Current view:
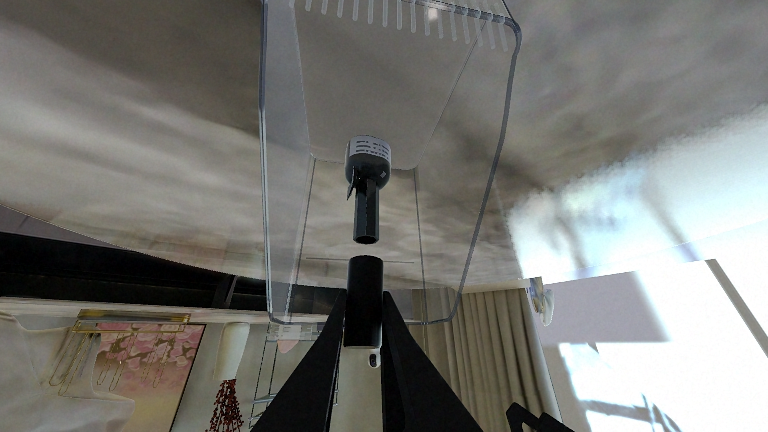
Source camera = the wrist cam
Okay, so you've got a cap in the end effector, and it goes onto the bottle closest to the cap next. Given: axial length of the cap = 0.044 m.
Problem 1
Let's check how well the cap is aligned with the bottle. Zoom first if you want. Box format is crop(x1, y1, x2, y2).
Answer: crop(270, 170, 440, 340)
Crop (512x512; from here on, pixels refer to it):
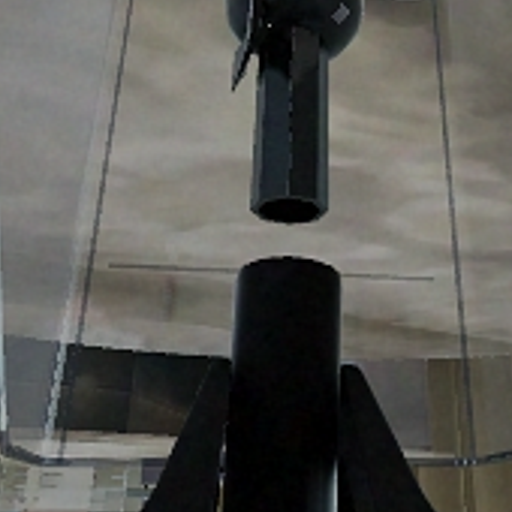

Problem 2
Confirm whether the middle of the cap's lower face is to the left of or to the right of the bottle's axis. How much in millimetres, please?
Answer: 0.3 mm right

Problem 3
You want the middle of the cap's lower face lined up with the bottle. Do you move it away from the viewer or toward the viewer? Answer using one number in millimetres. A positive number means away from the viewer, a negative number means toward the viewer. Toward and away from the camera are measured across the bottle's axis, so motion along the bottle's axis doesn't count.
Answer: 0.4

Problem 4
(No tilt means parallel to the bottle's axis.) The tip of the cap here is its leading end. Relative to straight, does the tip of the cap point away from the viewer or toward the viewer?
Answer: away

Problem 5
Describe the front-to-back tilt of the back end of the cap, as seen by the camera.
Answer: Leaning toward the camera

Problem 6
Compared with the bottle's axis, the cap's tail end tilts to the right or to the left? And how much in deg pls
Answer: 1 degree left

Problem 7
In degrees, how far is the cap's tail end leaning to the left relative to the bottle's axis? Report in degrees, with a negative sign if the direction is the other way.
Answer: 1
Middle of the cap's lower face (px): [289, 278]
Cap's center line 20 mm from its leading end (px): [284, 382]
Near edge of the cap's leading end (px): [289, 255]
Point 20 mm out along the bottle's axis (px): [287, 308]
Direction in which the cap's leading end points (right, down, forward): [0.00, -0.83, 0.55]
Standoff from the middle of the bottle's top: 14.1 mm
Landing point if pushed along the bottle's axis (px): [290, 210]
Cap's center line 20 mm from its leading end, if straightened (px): [286, 385]
